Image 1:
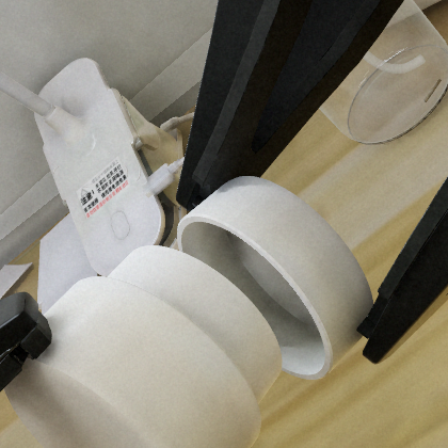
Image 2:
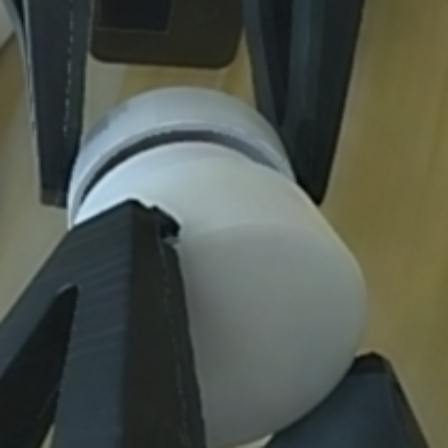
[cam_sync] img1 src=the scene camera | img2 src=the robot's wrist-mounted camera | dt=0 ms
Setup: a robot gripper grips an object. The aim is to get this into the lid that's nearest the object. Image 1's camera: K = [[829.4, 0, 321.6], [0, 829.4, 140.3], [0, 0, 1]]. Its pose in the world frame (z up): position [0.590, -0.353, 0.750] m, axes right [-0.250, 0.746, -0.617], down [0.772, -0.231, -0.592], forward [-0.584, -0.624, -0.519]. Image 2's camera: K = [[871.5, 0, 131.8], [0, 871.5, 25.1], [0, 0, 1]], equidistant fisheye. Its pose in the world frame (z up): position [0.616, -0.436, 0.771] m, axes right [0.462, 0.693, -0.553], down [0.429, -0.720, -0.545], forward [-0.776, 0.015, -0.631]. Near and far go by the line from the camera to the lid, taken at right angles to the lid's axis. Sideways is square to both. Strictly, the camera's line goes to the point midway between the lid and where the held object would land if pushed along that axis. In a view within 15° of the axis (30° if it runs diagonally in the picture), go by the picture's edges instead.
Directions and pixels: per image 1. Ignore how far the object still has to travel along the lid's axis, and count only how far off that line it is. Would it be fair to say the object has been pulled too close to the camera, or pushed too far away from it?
pulled
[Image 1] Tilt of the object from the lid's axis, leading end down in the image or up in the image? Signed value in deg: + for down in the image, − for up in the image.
-6.9
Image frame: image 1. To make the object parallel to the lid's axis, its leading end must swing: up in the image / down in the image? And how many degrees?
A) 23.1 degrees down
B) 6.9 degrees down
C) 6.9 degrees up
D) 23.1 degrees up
B
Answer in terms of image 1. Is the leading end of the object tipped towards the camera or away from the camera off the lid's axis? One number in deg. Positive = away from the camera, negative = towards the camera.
8.0
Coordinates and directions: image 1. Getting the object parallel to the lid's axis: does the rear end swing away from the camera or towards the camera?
Away
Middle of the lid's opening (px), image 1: (249, 300)
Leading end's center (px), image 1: (200, 318)
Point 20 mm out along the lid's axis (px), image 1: (155, 389)
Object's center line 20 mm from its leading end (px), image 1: (112, 424)
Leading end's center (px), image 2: (178, 239)
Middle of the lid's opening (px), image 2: (185, 222)
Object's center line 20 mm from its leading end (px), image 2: (221, 330)
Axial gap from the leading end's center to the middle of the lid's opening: 9 mm
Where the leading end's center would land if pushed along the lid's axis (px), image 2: (173, 202)
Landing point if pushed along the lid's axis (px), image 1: (241, 281)
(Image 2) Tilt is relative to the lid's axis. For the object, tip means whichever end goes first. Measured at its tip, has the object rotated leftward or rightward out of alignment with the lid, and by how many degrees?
Leftward, 10.1°
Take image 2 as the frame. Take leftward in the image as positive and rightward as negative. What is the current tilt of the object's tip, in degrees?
10.1°
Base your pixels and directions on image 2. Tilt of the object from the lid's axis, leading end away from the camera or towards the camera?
Away
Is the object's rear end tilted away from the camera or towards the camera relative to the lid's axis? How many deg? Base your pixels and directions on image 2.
Towards, 3.2 degrees
